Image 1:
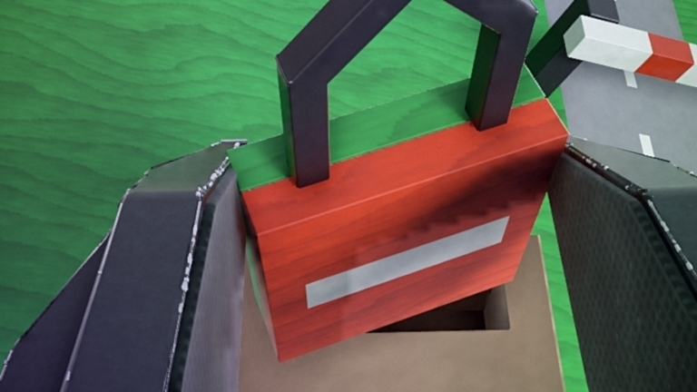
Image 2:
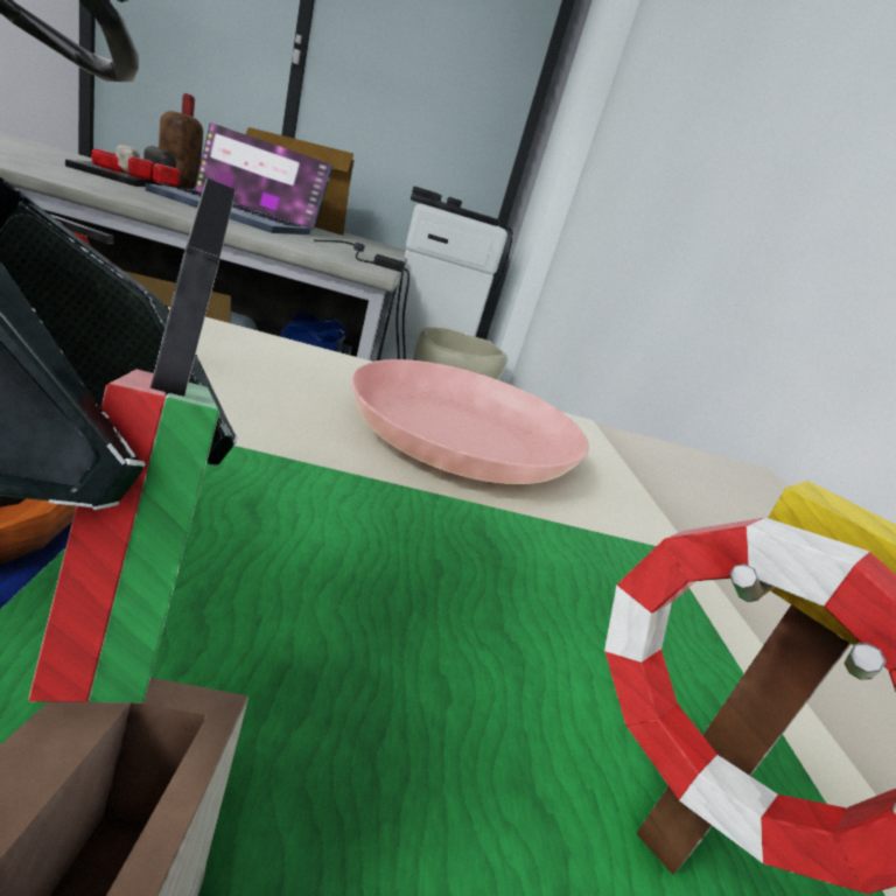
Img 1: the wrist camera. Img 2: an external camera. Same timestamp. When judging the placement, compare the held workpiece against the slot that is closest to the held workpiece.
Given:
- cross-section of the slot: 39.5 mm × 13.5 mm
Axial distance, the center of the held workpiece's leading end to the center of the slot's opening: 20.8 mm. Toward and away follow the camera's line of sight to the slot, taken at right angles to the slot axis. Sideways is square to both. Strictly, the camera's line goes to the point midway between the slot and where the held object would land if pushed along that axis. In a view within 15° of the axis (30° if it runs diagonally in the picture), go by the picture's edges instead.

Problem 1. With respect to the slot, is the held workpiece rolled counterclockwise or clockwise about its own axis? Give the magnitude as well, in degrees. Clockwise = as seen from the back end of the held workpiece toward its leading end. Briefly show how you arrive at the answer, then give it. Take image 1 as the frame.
Across its leading end, its midline runs from (266, 327) to (496, 248)
Matched to the slot, that would run from (260, 289) to (508, 284)
So it's rolled about 19° counterclockwise
Answer: Counterclockwise, 19°
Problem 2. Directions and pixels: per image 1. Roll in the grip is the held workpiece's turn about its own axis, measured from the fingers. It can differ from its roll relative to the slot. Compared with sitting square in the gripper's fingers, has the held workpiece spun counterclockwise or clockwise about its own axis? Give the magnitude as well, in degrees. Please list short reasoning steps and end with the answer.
Across its leading end, its midline runs from (266, 327) to (496, 248)
Square in the fingers, that would run from (260, 289) to (508, 284)
So it's rolled about 19° counterclockwise
Answer: Counterclockwise, 19°
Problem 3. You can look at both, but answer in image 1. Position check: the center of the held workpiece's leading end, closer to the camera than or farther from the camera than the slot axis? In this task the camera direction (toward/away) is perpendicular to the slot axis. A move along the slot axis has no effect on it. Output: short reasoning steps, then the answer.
Image 1: leading end at (384, 286), slot at (396, 297)
Image 2: leading end at (107, 630), slot at (118, 782)
Let g be the gap along the axis, d the offset away from image 1's camera, and s the offset to the right in image 1
s ≈ -2.0 mm
In image 1 it looks 1.3 mm out along the axis: 0.42 g + 0.91 d + 0.01 s = 1.3
In image 2 it looks 19.7 mm out along the axis: 0.8 g - 0.26 d - 0.55 s = 19.7
Solving: g = 20.6 mm, d = -8.1 mm
Answer: Closer
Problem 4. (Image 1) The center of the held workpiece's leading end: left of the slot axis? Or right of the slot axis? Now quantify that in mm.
Left, 2.0 mm
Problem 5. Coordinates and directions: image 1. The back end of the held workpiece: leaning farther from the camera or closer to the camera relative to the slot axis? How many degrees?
Farther, 1°
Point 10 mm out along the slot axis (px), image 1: (399, 272)
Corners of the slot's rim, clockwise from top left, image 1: (286, 265), (501, 260), (510, 329), (285, 335)
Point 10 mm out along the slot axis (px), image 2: (133, 719)
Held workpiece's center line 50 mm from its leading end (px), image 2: (190, 305)
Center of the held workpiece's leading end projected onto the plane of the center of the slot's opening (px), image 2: (76, 759)
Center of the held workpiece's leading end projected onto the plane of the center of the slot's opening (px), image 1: (379, 337)
